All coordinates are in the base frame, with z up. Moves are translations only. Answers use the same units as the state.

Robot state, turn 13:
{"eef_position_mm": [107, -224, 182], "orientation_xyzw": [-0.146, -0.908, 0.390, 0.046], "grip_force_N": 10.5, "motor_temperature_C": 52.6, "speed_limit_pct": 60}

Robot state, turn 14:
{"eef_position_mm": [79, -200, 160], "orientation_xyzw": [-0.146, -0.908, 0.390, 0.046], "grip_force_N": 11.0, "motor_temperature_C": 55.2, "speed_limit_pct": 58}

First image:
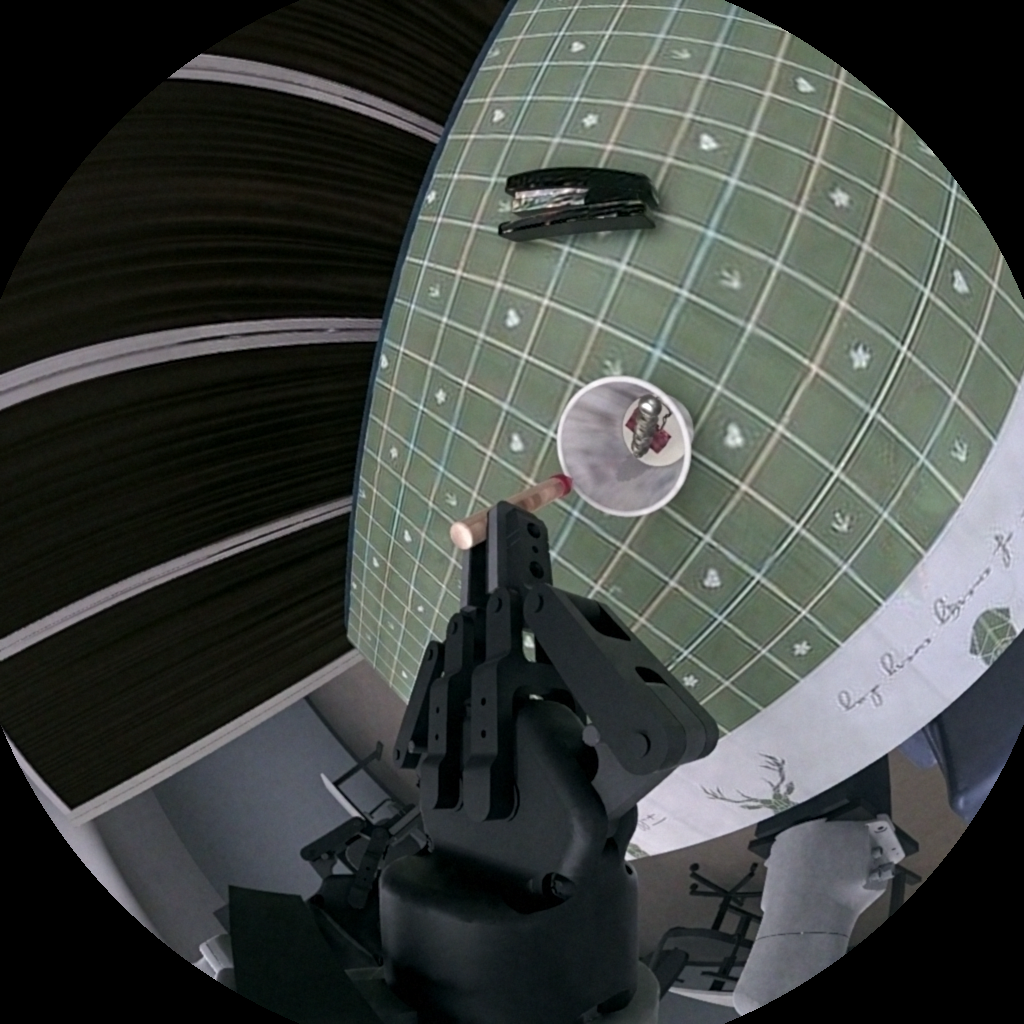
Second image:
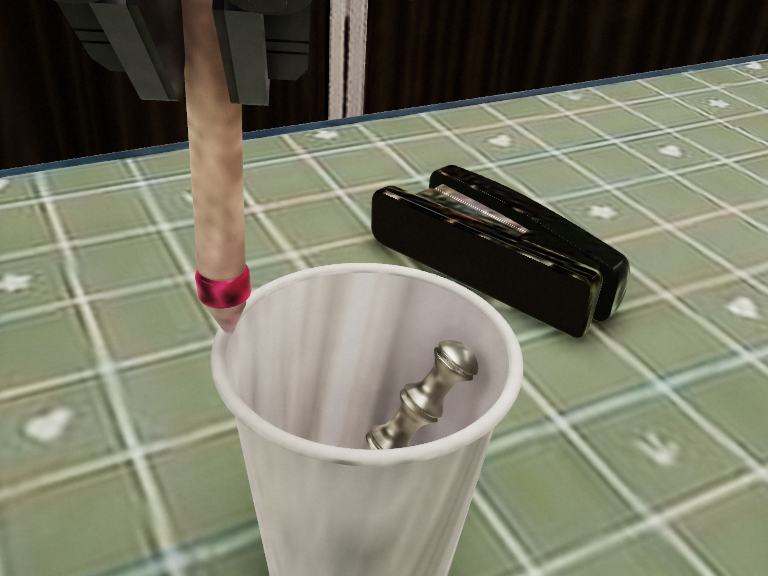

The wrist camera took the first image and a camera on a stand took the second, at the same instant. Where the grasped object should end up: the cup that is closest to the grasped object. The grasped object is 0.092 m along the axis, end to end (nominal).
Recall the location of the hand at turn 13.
[107, -224, 182]

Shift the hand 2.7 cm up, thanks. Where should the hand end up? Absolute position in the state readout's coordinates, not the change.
[79, -200, 187]
